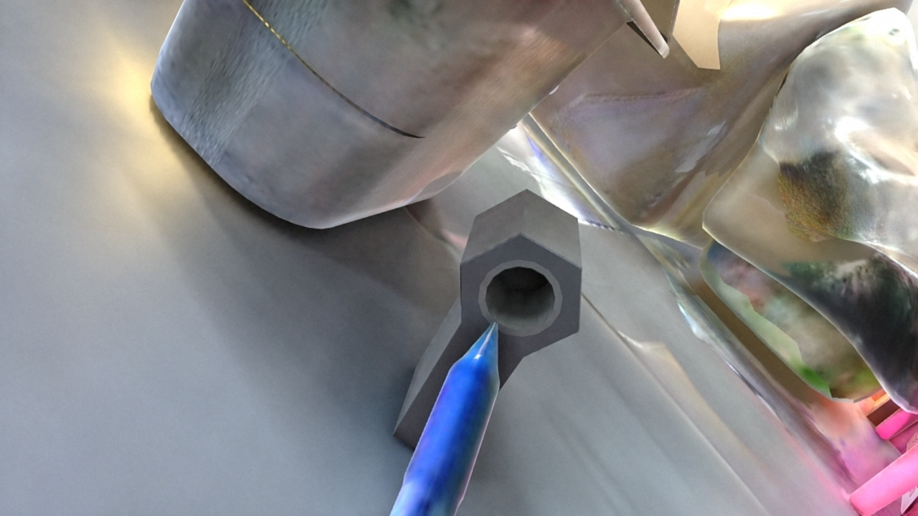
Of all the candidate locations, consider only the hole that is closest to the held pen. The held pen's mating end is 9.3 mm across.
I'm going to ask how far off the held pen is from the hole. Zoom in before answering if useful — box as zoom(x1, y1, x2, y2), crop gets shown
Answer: zoom(370, 210, 620, 460)
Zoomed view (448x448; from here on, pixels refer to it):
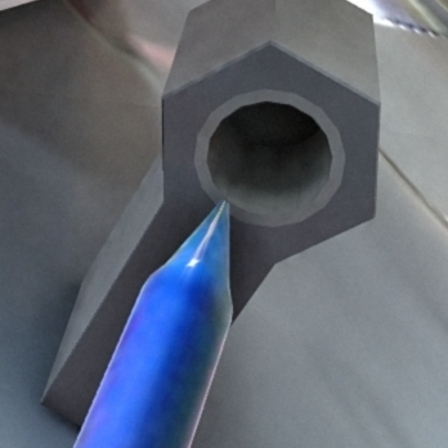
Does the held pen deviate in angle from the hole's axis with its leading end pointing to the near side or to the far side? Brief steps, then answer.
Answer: If it were straight, the held pen would be seen about 26° from end-on
It's seen about 36° from end-on
Its back end leans 36 - 26 = 10° to the far side, so its leading end points to the near side
Answer: near side
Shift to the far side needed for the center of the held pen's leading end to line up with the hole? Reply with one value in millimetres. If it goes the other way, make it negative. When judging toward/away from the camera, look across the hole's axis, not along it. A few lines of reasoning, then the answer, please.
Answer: Leading end at (224, 204), hole at (269, 159)
Gap along the axis ≈ 1.2 mm
Pushed straight in, it lands at (225, 199)
Its miss has a component of 46.3 px to the far side
Scale that way ≈ 8.13 px/mm
Offset = 46.3 / 8.13 = 5.7 mm
Answer: -5.7
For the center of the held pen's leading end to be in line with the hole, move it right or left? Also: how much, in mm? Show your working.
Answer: Leading end at (224, 204), hole at (269, 159)
Gap along the axis ≈ 1.2 mm
Pushed straight in, it lands at (225, 199)
Its miss has a component of 38.1 px left
Scale that way ≈ 9.02 px/mm
Offset = 38.1 / 9.02 = 4.2 mm
Answer: right, 4.2 mm
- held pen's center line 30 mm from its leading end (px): (158, 385)
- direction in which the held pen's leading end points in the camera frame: [0.24, -0.48, 0.84]
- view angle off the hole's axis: 24°
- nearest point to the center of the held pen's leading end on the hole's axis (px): (268, 164)
